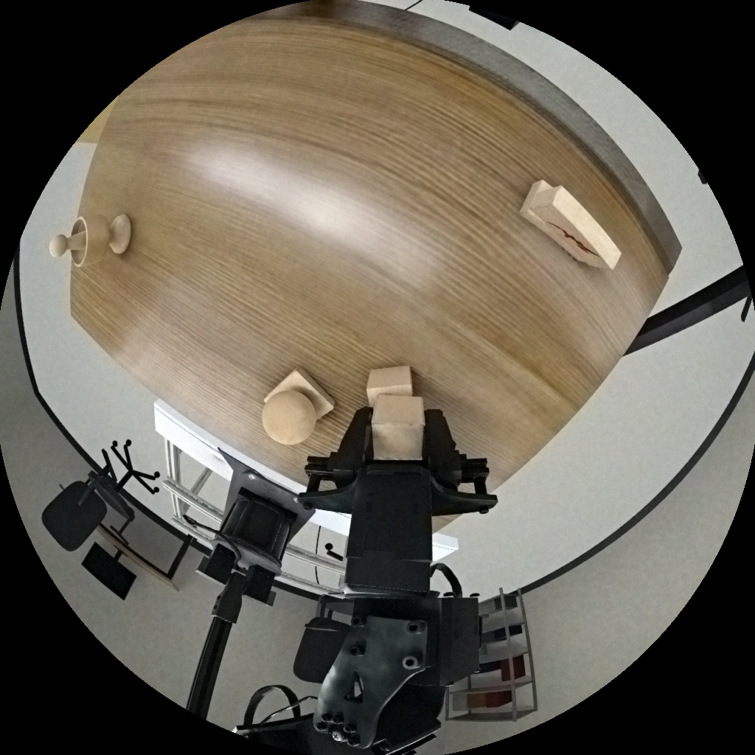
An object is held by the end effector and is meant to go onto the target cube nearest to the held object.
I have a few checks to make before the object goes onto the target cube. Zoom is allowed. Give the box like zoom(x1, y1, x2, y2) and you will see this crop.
zoom(330, 340, 450, 460)
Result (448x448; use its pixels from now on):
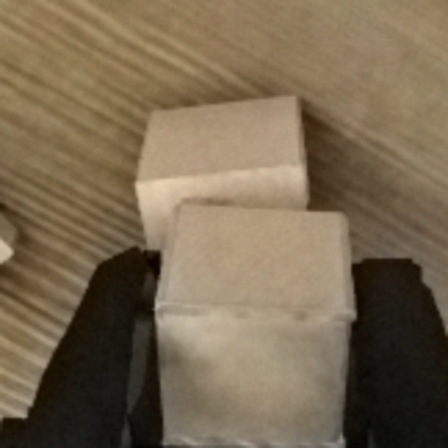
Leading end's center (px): [256, 276]
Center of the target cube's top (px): [229, 241]
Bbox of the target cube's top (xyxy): [132, 163, 319, 311]
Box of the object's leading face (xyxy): [170, 201, 351, 344]
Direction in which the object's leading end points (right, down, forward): [0.09, -0.48, 0.87]
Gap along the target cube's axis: 2.1 mm
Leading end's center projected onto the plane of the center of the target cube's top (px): [256, 270]

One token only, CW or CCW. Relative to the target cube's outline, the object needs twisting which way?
CCW

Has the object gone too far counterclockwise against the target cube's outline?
No

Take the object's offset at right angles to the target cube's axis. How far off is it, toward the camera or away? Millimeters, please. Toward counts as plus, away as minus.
-6.2 mm

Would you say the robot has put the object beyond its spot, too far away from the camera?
Yes

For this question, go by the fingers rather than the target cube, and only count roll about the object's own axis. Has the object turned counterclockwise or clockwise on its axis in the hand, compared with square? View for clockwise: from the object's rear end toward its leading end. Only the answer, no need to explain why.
Clockwise

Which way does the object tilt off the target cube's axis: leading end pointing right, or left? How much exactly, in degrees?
Right, 1°

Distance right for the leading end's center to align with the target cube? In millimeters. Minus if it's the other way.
-5.3

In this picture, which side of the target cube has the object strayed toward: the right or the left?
It has strayed toward the right.

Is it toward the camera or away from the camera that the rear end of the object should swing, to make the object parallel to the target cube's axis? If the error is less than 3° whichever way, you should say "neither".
neither

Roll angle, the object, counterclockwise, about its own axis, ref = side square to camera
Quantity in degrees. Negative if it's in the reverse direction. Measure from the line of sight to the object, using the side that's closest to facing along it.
-2
